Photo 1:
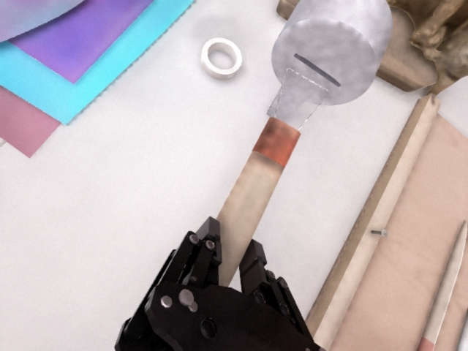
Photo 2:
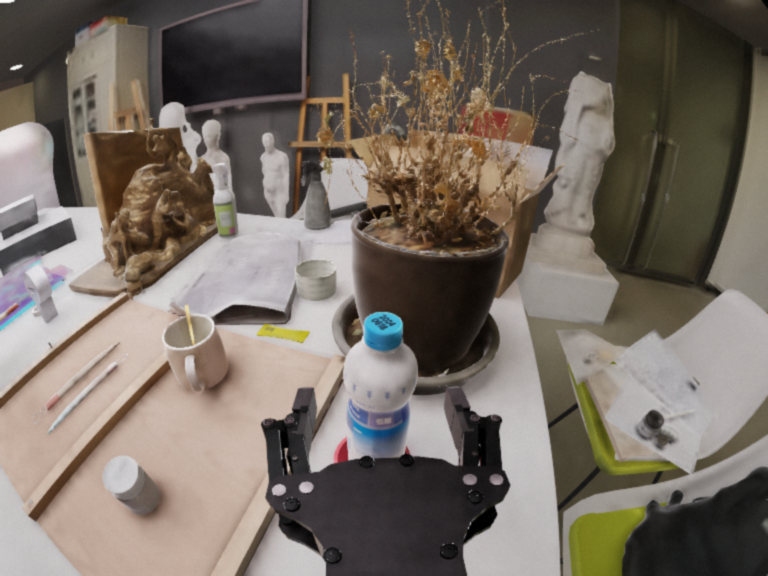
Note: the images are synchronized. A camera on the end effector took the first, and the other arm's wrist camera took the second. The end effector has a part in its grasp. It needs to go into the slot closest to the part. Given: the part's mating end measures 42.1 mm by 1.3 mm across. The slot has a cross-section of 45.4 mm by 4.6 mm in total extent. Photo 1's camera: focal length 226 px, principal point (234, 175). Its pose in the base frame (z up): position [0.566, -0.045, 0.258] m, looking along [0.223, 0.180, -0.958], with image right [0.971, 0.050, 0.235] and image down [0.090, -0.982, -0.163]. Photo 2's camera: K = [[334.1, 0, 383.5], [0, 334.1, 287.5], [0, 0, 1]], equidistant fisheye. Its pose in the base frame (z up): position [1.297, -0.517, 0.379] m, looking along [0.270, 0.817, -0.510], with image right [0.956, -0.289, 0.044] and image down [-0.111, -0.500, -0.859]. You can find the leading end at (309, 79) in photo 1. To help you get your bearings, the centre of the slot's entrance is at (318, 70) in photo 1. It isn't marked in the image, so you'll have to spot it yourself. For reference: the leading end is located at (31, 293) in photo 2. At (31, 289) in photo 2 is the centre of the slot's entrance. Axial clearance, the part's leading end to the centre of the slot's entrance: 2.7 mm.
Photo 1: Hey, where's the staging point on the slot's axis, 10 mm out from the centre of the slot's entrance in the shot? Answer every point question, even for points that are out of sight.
(313, 79)

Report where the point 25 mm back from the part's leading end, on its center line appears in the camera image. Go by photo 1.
(297, 102)

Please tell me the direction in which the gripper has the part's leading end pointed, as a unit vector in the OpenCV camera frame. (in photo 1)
[0.46, -0.85, 0.25]

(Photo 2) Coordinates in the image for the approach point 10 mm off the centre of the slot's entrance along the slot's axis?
(28, 291)

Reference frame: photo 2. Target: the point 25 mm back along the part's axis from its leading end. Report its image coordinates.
(24, 299)

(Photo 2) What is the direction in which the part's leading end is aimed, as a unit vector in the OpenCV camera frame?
[0.14, -0.51, 0.85]

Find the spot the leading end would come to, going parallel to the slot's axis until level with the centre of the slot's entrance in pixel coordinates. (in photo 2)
(32, 292)

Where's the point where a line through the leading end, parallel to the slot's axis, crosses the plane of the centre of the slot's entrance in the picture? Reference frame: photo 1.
(310, 76)

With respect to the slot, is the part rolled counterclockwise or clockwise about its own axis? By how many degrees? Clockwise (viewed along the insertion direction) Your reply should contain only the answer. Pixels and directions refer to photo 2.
6° counterclockwise

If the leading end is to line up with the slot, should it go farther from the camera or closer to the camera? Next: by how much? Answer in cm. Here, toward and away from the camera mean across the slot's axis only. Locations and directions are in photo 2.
0.4 cm closer

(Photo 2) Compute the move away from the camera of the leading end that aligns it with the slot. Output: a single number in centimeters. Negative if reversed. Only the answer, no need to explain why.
-0.4

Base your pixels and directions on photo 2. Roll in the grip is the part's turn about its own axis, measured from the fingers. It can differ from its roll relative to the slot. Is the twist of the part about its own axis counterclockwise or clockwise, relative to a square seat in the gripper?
Counterclockwise

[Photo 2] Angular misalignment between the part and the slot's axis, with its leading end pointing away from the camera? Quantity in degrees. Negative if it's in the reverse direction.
0

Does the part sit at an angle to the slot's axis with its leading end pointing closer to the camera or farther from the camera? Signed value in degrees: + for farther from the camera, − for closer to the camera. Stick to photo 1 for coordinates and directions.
-1

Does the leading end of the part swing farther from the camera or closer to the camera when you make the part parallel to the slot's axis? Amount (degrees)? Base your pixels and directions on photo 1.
1° farther
